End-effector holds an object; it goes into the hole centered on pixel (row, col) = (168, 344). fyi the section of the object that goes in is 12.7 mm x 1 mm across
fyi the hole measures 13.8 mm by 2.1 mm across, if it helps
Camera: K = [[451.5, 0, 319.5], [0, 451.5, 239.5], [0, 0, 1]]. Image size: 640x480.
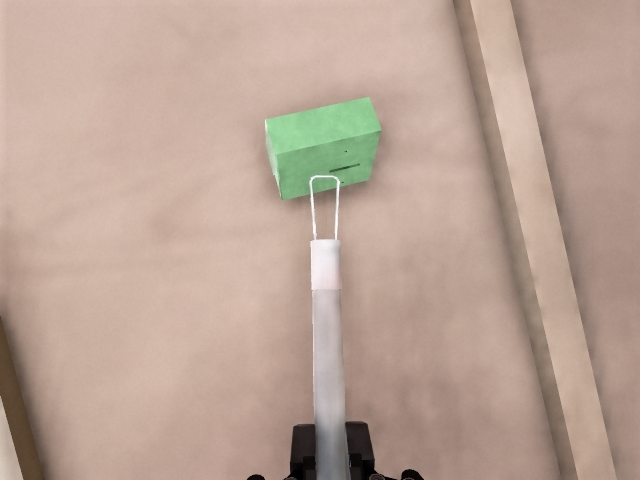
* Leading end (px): (324, 175)
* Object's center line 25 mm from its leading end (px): (325, 233)
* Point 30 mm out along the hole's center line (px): (365, 230)
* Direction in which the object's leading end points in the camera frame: [-0.02, -0.98, 0.20]
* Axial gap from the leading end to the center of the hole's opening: 2 mm
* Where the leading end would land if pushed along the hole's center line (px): (322, 171)

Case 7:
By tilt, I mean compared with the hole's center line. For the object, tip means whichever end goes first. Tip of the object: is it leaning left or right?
Right.

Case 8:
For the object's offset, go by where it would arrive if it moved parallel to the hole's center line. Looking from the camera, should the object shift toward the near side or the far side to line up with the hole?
Far side

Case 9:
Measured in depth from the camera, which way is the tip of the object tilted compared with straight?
Toward the camera
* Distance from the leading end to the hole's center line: 10 mm
